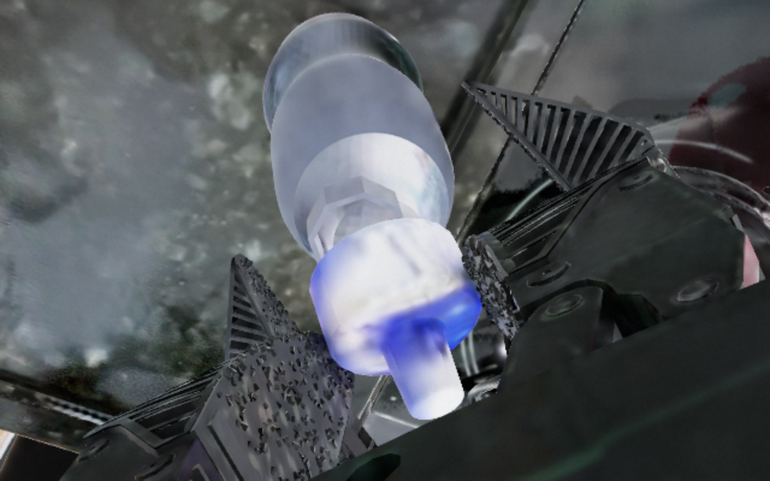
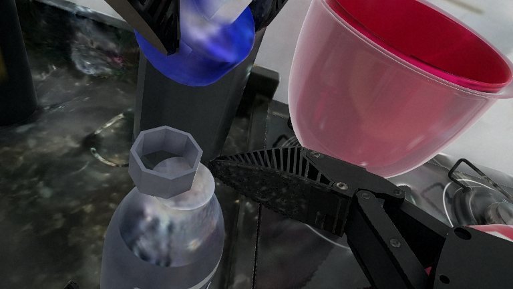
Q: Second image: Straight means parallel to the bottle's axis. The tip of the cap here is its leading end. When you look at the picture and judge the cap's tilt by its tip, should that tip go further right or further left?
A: The tip should go further right.

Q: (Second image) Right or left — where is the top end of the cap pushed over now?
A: It is pushed over to the right.

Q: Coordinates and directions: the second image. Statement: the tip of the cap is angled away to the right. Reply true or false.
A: false

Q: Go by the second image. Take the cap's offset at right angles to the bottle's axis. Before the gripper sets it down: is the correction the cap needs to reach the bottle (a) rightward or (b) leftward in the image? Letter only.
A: a

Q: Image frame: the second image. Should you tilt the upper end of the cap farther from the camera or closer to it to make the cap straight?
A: farther

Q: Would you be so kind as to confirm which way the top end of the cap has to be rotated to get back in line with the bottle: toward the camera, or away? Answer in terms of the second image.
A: Away

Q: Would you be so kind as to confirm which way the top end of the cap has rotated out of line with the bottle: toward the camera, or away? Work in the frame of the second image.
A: Toward

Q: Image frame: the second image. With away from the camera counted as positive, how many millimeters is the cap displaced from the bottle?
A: 9.9 mm
